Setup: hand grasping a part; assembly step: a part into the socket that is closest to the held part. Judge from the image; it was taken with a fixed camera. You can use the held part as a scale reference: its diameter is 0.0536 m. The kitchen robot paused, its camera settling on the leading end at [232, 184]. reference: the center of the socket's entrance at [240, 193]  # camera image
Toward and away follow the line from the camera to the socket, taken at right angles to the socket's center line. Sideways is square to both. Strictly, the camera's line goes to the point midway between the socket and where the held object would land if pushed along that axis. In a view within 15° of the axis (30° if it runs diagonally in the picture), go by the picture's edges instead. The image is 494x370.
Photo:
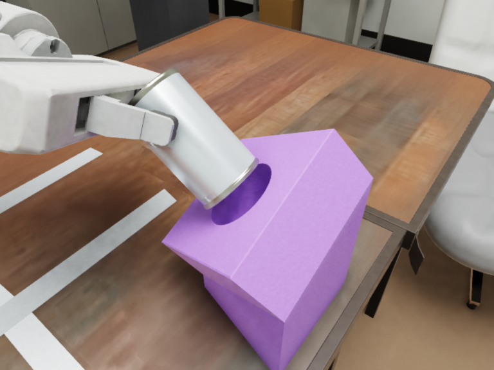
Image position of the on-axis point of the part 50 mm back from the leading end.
[186, 134]
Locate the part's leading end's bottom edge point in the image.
[206, 209]
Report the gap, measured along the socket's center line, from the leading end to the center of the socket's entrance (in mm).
7.9 mm
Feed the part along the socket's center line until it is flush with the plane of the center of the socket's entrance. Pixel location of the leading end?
[239, 191]
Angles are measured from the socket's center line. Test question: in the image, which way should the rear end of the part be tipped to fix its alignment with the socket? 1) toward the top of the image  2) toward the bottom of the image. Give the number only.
2
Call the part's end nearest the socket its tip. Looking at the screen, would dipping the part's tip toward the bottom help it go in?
No
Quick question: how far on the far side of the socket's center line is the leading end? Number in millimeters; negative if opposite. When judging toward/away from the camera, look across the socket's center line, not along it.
2.6
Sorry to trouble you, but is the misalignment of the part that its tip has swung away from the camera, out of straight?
No
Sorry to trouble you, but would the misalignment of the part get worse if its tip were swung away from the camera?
No
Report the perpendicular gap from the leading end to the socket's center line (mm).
2.6 mm
